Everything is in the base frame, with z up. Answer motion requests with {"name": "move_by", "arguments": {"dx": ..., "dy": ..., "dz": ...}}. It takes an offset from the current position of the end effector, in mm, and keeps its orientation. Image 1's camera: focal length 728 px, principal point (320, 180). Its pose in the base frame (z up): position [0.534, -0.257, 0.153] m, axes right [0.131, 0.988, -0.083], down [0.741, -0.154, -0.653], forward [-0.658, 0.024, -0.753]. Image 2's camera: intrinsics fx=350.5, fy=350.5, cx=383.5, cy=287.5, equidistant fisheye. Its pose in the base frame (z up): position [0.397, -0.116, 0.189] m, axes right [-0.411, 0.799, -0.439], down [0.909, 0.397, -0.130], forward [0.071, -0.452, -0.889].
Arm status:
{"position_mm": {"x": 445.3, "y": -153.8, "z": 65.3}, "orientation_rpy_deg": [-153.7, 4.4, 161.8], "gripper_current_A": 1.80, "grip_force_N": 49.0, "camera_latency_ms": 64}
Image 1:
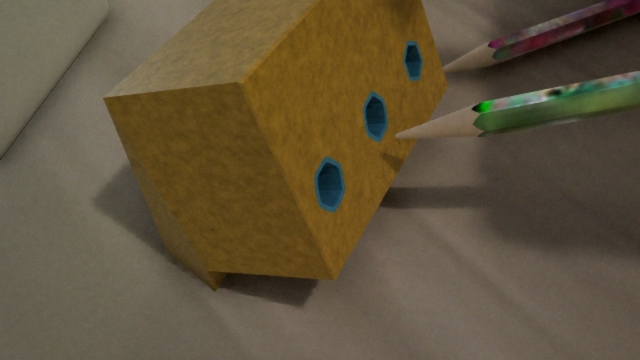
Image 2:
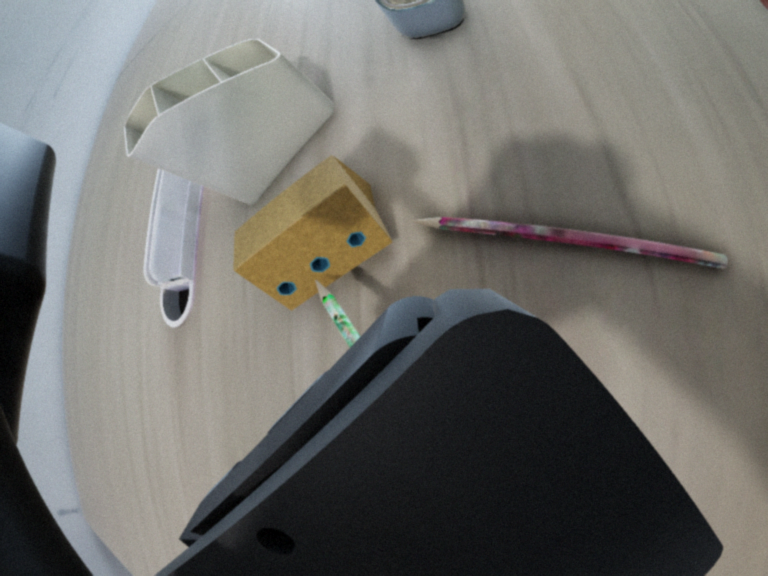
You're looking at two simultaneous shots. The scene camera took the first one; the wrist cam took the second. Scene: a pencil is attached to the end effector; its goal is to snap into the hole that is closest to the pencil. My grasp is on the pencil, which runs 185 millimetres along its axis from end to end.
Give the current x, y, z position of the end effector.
{"x": 445.3, "y": -153.8, "z": 65.3}
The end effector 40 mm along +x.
{"name": "move_by", "arguments": {"dx": 40.0, "dy": 0.0, "dz": 0.0}}
